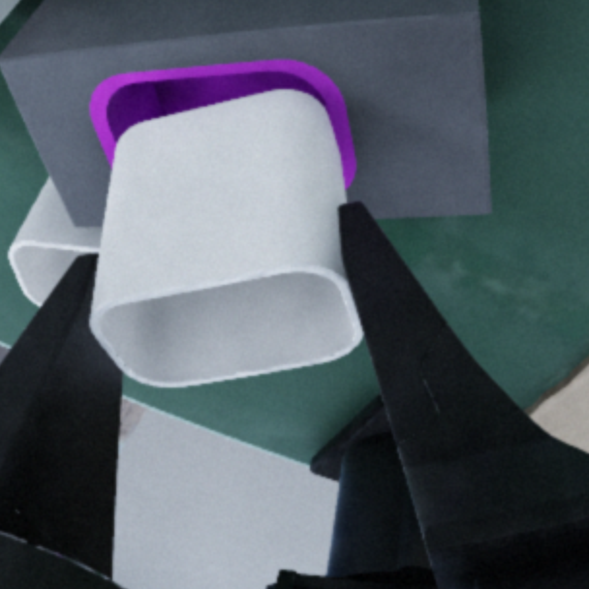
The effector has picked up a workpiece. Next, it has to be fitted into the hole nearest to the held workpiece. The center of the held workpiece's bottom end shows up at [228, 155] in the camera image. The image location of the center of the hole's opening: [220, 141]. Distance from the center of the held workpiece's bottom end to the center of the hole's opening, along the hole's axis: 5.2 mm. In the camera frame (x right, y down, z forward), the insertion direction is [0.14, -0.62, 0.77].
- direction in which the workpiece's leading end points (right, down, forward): [-0.06, -0.67, 0.74]
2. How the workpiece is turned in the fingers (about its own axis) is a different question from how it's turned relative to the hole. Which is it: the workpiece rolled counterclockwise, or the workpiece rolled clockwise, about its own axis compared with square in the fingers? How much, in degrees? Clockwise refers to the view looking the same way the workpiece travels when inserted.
1° counterclockwise
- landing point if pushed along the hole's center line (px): [234, 139]
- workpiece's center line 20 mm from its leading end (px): [227, 232]
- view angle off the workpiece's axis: 43°
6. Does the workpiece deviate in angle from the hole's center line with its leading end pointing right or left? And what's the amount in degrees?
12° left
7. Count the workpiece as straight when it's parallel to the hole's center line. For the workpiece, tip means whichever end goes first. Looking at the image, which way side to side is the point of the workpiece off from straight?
Left
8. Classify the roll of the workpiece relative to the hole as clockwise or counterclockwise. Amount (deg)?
3° counterclockwise
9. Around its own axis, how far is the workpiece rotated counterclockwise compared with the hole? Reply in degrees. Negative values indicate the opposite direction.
3
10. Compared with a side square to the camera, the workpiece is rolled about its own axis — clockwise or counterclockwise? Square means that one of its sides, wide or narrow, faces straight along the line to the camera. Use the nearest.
counterclockwise
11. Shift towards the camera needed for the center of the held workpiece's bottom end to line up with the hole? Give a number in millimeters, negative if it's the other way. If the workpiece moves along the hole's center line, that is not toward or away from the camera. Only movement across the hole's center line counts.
-2
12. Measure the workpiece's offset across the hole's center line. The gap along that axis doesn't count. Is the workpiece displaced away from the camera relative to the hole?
No
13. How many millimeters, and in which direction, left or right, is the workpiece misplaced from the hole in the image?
3 mm, right
